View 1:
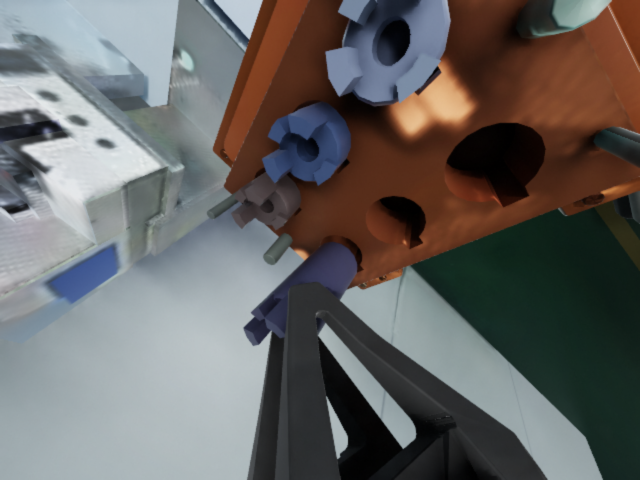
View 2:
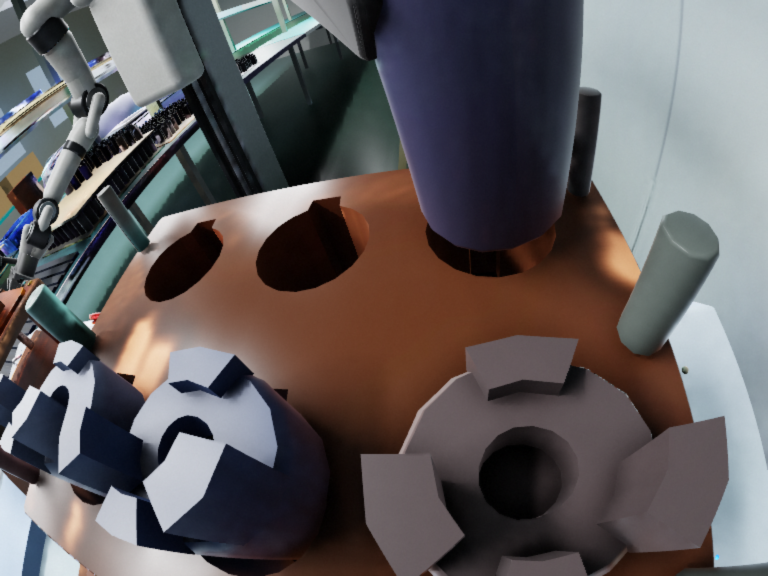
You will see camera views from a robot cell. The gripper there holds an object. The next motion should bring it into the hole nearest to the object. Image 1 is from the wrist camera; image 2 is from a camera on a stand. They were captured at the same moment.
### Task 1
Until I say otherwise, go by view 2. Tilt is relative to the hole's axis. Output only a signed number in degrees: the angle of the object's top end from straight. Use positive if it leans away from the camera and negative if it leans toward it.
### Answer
-11.7
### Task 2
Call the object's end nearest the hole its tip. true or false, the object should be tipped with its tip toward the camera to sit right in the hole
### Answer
true
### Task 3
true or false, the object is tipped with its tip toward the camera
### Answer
false
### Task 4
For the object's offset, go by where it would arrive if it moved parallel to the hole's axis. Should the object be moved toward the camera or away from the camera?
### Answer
away from the camera
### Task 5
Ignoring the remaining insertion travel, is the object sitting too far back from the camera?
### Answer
No.
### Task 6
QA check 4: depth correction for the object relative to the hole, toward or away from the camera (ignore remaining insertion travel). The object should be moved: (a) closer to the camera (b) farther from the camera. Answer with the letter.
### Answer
b
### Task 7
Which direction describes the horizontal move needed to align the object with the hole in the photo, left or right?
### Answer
Left
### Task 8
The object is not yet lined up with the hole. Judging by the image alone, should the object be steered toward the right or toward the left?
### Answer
Toward the left
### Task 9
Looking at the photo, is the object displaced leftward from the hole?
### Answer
No
